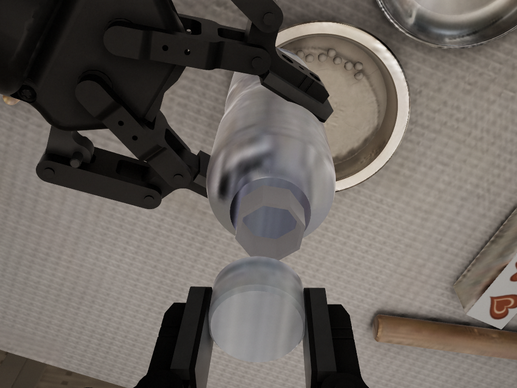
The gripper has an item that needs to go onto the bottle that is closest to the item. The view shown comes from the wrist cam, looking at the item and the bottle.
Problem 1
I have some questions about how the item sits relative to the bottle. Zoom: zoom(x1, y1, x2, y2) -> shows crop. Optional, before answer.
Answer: zoom(140, 158, 370, 388)
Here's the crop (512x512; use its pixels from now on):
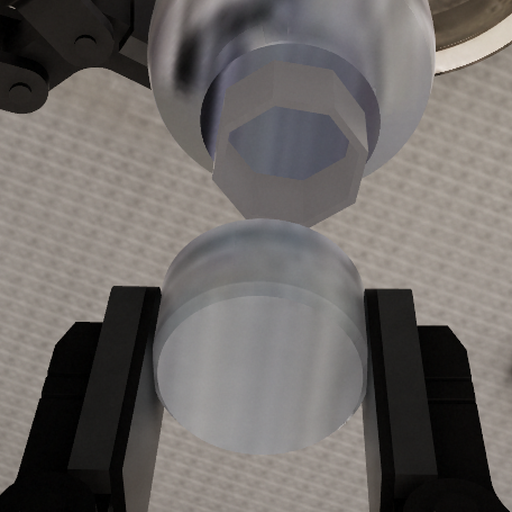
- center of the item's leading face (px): (263, 303)
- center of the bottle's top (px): (289, 166)
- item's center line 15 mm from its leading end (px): (260, 370)
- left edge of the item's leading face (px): (160, 299)
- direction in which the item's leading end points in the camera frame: [0.03, -0.47, 0.88]
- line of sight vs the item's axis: 39°
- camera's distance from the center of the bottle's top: 19.4 cm
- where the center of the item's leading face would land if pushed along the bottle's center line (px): (267, 223)
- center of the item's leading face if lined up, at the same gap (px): (287, 242)
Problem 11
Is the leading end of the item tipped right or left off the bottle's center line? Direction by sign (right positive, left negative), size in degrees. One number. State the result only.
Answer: 0
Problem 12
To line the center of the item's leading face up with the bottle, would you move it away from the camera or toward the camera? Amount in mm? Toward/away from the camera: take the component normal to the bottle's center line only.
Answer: toward, 11.7 mm
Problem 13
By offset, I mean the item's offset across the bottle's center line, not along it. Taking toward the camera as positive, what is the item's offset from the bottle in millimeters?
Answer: -11.7 mm
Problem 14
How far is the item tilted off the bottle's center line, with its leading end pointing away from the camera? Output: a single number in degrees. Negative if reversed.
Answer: 1
